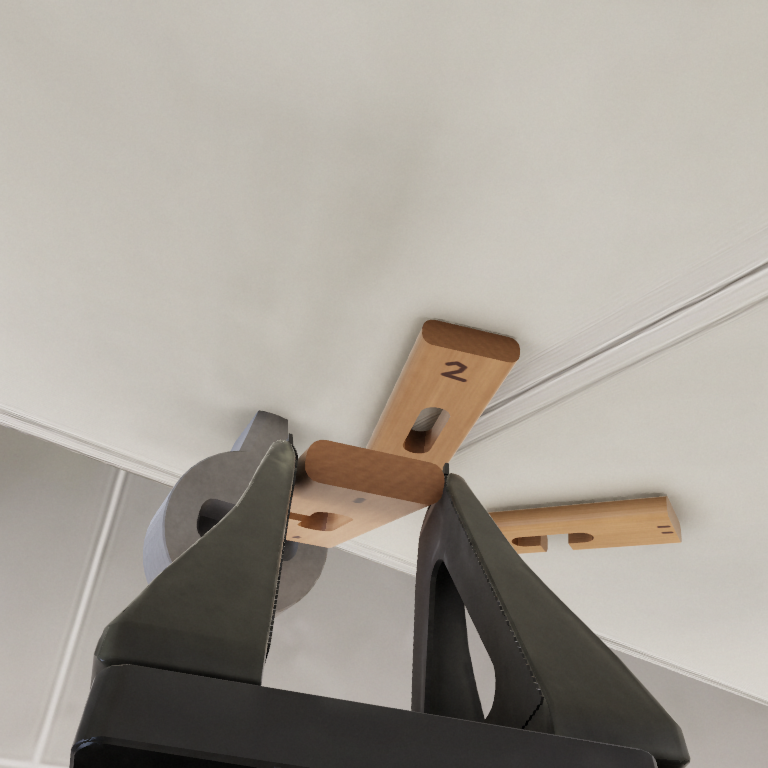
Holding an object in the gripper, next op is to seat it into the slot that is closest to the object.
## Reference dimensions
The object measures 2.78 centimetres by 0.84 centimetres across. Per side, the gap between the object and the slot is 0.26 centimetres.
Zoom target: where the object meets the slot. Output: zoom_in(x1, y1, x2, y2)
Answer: zoom_in(110, 330, 480, 700)
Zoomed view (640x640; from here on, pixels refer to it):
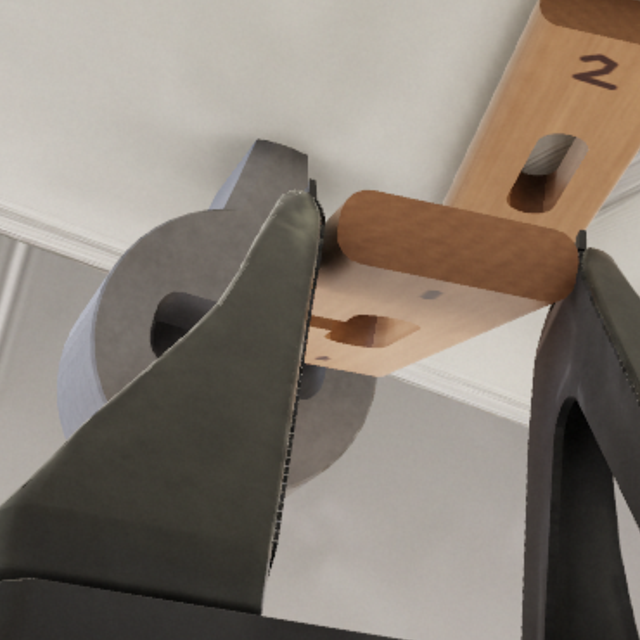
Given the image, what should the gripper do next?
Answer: Tilt the object's tail end 9° right and 13° up in the image, pivoting on its leading end. Twist it 3° clockwise, as seen from its tail end. Shift the object 7.3 mm left and 4.8 mm up in the image. Then push it straight in.
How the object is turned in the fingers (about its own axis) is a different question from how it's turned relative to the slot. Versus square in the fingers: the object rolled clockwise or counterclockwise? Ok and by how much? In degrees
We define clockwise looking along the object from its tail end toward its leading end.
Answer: 0°
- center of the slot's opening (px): [241, 345]
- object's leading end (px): [319, 340]
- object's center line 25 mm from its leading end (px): [347, 321]
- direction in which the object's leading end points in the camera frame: [-0.27, 0.27, 0.93]
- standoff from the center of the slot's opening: 21.4 mm
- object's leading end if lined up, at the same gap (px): [279, 306]
